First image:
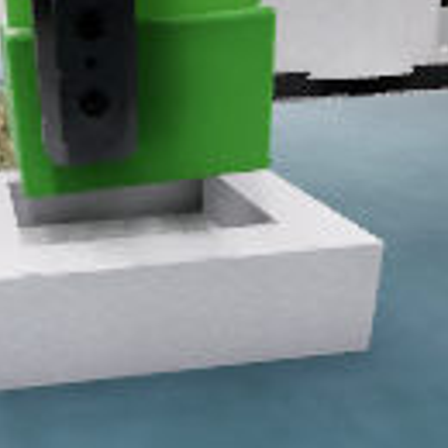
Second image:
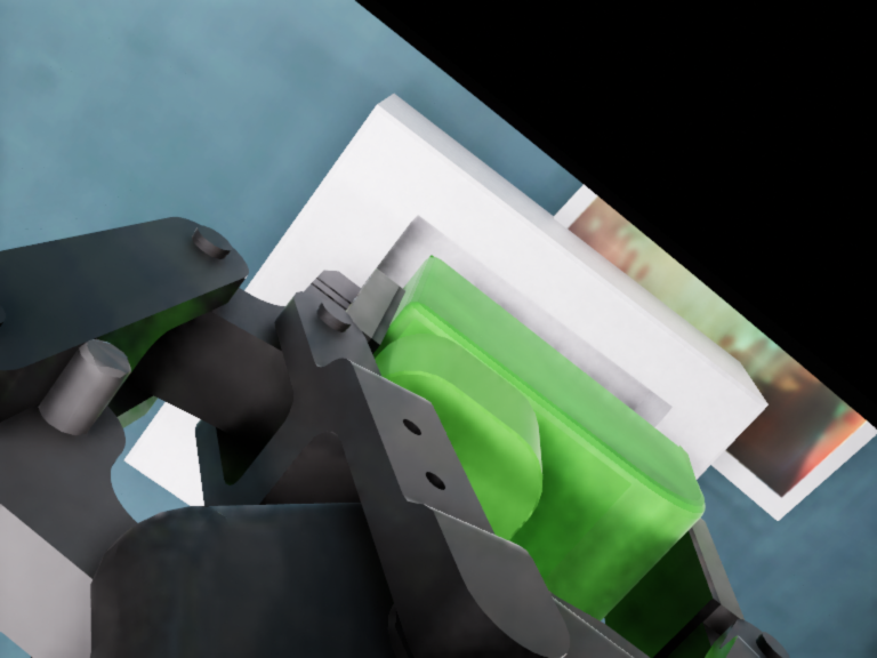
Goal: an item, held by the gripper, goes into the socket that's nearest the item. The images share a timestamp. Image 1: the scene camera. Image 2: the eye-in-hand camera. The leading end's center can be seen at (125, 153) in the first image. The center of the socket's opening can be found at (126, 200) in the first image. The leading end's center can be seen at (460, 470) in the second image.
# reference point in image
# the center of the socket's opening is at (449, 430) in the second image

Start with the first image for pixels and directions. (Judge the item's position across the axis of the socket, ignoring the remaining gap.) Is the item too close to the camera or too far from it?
Too far

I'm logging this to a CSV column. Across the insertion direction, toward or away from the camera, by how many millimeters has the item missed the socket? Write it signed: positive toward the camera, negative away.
-4

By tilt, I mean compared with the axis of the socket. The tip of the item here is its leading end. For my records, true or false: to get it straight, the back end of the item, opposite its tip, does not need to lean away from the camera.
False

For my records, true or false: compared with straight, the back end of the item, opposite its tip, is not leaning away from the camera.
True

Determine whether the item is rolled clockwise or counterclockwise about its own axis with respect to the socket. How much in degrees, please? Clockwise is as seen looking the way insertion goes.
Clockwise, 1 degree

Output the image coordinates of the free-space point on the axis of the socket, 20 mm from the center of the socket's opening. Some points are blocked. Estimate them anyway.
(125, 129)

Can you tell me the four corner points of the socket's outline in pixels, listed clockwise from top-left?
(6, 181), (203, 165), (280, 223), (22, 247)

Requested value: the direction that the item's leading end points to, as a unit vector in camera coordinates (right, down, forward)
[0.08, 0.87, 0.48]

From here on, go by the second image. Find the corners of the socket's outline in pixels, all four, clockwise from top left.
(417, 213), (673, 407), (477, 619), (236, 452)

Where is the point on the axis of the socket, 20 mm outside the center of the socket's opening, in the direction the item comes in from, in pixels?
(443, 473)

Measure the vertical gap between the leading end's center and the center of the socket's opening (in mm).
12 mm

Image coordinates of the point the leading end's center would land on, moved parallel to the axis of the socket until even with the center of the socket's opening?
(463, 444)

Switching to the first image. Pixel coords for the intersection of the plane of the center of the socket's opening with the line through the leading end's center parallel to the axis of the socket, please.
(126, 196)
